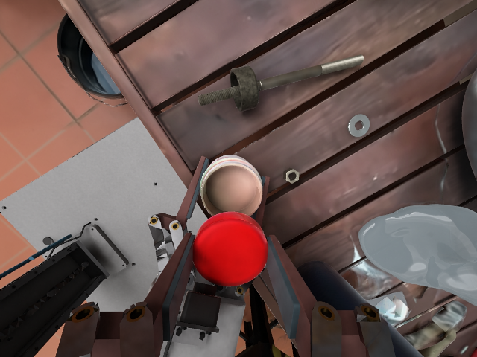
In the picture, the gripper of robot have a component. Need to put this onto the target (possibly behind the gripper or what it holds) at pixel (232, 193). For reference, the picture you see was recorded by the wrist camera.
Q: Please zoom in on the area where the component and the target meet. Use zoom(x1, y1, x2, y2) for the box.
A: zoom(110, 100, 340, 330)
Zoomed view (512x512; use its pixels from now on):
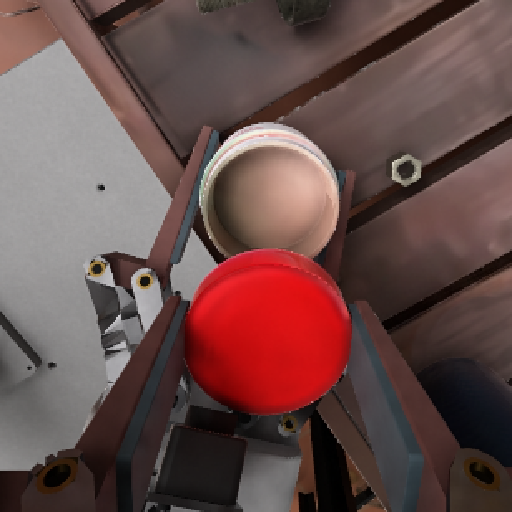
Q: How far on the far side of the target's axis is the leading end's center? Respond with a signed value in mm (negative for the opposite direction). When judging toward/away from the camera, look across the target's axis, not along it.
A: 38.0
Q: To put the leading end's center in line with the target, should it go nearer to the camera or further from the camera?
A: nearer
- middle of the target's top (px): [271, 209]
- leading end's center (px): [268, 321]
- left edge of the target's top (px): [201, 213]
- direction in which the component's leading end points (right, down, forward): [-0.06, -0.21, 0.98]
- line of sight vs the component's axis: 33°
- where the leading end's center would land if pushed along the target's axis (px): [267, 303]
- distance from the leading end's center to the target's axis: 38.2 mm
